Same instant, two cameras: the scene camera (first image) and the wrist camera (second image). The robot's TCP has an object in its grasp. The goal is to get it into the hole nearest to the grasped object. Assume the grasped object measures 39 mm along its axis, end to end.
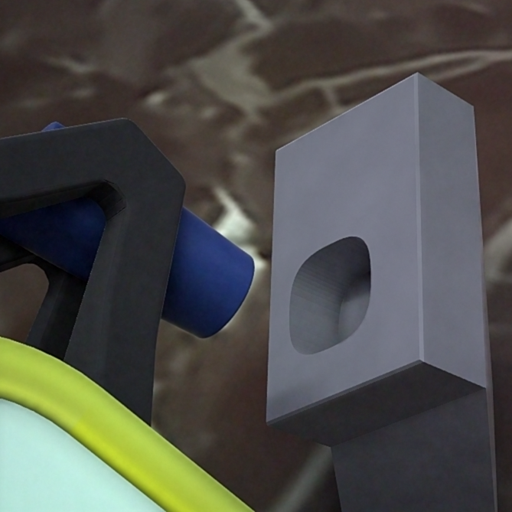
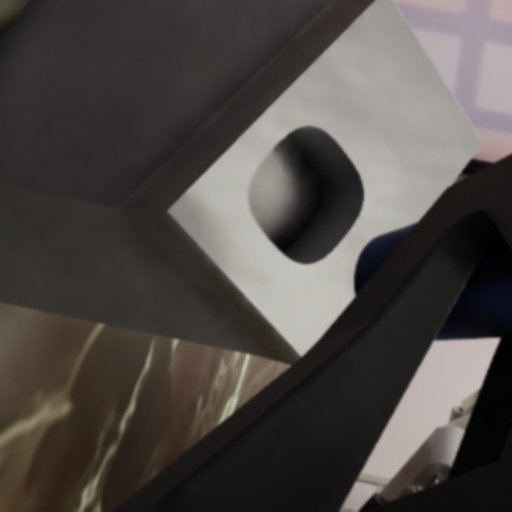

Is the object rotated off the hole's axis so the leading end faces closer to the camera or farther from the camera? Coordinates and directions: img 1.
Closer
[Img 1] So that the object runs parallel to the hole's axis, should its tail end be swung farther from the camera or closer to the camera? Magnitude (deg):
12 degrees closer
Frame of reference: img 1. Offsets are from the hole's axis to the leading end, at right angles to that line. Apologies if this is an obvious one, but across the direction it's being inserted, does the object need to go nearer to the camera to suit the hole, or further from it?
further
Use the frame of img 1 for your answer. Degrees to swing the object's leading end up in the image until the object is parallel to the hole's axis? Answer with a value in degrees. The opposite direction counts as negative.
8
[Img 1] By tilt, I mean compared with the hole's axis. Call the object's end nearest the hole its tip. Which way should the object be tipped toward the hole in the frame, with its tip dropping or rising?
rising
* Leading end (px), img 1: (225, 296)
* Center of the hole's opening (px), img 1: (329, 295)
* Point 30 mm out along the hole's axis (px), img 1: (202, 239)
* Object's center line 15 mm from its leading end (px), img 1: (150, 251)
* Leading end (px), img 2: (393, 287)
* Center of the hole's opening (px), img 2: (309, 195)
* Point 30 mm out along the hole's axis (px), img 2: (425, 199)
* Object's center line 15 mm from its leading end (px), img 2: (471, 272)
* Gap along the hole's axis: 29 mm
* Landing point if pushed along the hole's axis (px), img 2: (282, 271)
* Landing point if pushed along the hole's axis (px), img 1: (350, 348)
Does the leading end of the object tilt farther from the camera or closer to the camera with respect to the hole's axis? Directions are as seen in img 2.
Closer
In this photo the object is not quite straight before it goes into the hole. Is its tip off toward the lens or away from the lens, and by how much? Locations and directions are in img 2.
Toward the lens, 4°
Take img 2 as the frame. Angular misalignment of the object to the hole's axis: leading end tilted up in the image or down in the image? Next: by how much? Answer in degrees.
14 degrees down
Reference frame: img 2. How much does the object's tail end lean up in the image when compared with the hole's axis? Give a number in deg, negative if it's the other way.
14
